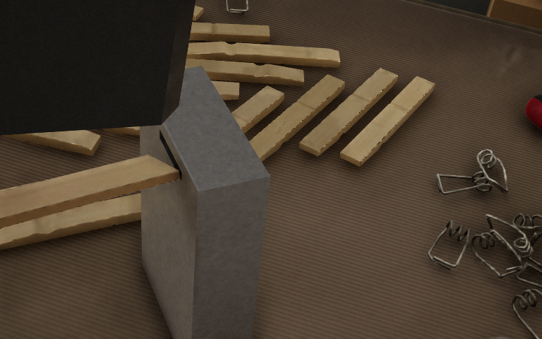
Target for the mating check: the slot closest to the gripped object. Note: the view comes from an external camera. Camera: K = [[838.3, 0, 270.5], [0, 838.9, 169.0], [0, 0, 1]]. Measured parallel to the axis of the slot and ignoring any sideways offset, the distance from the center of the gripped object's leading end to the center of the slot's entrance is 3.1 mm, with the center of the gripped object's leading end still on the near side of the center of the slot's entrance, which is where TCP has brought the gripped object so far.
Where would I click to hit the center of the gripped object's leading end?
(163, 166)
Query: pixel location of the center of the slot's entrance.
(170, 154)
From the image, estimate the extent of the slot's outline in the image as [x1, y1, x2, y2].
[159, 129, 181, 181]
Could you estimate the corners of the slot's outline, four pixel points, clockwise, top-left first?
(159, 129), (181, 172), (181, 181), (159, 137)
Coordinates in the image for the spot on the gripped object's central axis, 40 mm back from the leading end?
(19, 204)
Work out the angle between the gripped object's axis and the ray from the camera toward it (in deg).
67 degrees
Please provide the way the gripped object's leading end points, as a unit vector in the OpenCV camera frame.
[0.83, -0.24, 0.51]
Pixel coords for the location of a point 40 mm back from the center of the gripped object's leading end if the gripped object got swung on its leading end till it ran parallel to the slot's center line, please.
(13, 196)
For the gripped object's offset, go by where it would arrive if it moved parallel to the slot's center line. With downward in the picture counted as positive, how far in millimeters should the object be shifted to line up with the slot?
-2.8 mm
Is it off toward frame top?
No
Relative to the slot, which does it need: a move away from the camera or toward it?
away
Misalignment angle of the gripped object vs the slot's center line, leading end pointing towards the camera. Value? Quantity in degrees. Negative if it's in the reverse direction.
-10
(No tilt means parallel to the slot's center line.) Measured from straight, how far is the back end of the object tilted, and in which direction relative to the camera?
10°, toward the camera
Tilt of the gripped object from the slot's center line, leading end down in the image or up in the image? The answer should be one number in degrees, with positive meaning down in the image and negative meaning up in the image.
-3
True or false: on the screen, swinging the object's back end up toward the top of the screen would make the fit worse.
False
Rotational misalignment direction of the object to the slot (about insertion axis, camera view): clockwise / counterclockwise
counterclockwise
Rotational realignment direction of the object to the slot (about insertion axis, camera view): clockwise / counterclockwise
clockwise
